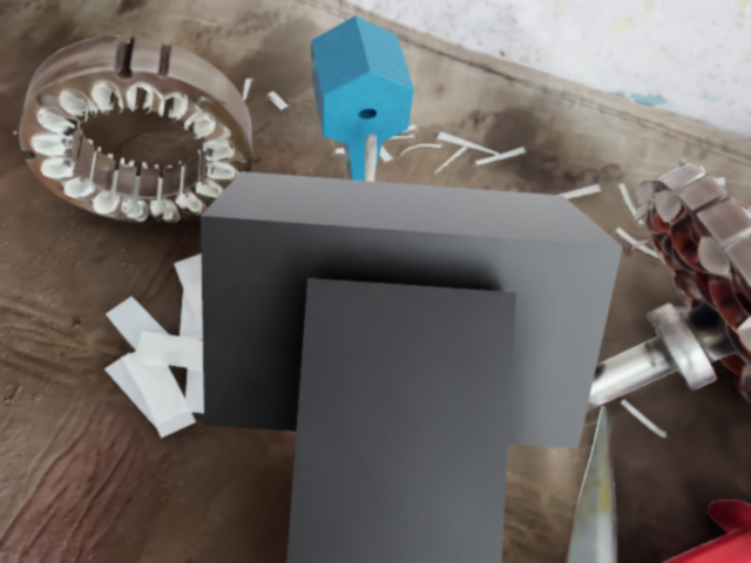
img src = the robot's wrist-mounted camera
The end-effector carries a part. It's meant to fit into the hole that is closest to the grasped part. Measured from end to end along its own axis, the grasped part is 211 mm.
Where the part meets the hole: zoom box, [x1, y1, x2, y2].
[310, 90, 430, 210]
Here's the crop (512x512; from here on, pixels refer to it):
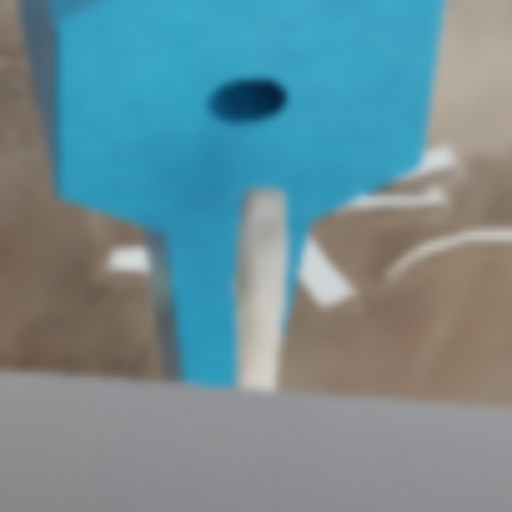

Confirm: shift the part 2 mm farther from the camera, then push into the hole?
No. That move goes the wrong way. Tilt the part's rear end 12° right, pivoting on its leading end. Move the part 2 mm closer to the camera. Then guide it straight in.
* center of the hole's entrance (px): (247, 101)
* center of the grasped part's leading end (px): (264, 189)
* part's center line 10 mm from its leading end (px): (261, 270)
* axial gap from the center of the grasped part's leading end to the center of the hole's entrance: 10 mm
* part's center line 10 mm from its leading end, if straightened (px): (283, 267)
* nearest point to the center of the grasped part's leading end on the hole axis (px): (265, 172)
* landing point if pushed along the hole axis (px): (246, 118)
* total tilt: 12°
